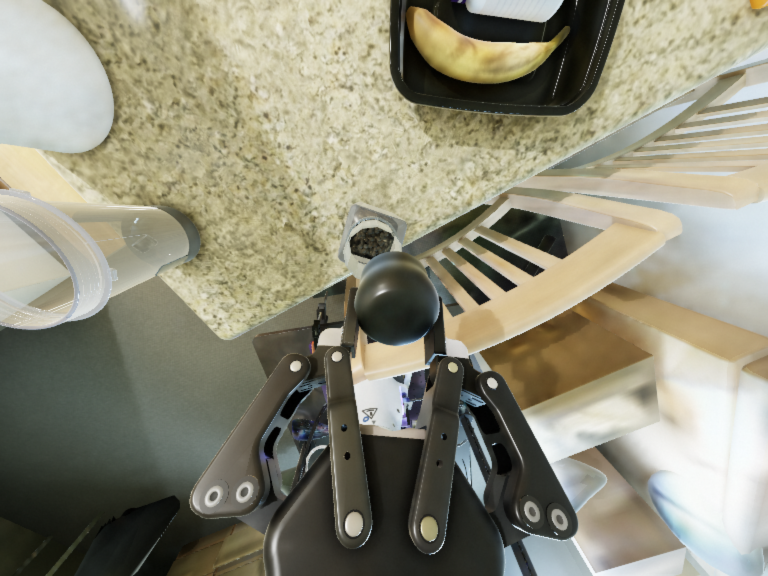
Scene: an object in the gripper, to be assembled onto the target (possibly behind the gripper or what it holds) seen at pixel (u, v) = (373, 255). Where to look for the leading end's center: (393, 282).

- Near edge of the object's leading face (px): (387, 251)
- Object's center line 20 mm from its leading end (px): (395, 299)
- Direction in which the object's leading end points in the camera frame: [-0.02, -0.51, 0.86]
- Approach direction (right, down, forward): [-0.06, -0.36, 0.93]

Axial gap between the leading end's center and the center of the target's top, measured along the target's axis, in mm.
Hard to tell when looking along the axis: roughly 0 to 17 mm. A side view would settle it.
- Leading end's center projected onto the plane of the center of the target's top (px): (392, 279)
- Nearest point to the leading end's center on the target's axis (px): (373, 257)

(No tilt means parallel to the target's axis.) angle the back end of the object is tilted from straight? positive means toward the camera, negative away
-9°

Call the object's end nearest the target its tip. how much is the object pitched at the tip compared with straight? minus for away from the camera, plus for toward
+9°

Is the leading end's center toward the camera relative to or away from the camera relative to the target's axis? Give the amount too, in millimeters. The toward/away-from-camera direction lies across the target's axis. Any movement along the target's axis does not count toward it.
20.2 mm away

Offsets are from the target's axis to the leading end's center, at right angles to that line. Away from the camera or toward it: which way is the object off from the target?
away

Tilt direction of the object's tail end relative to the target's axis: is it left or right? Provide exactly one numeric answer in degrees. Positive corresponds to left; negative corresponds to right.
+4
